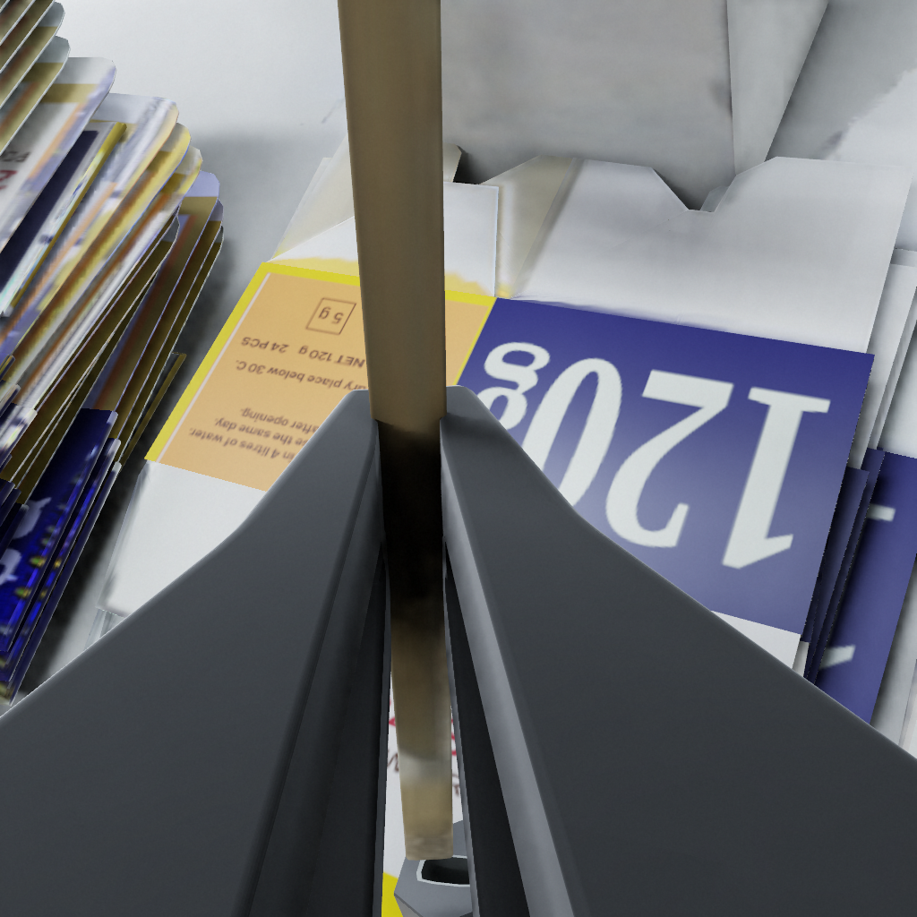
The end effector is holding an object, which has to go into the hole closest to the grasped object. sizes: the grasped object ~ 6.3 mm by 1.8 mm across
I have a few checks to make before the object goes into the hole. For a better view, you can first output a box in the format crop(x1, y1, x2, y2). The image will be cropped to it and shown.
crop(300, 647, 570, 917)
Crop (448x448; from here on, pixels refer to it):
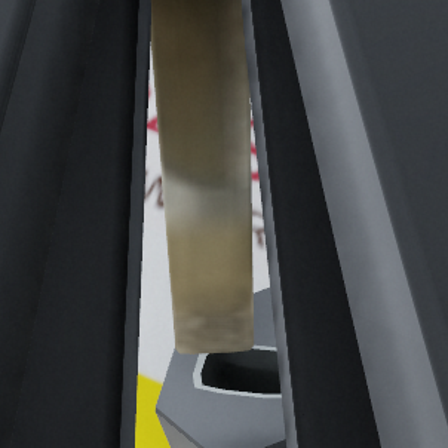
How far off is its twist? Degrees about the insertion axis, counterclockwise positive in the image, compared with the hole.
+17
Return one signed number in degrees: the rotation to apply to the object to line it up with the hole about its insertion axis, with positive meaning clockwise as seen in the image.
17
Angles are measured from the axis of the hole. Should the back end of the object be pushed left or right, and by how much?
Left, 9°
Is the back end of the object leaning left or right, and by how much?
Right, 9°
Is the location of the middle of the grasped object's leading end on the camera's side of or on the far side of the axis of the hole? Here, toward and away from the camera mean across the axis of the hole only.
Camera's side
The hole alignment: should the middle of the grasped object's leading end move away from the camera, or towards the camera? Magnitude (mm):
5.8 mm away
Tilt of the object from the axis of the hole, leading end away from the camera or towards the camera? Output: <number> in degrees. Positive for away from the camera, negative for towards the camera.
12
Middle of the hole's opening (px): [249, 370]
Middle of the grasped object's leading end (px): [214, 342]
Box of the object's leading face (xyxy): [175, 329, 254, 355]
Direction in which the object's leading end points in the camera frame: [0.00, 0.75, 0.66]
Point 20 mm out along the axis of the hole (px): [195, 221]
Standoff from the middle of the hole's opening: 12.7 mm
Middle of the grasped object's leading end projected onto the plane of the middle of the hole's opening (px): [249, 434]
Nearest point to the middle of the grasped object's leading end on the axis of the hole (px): [216, 278]
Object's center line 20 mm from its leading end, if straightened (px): [151, 176]
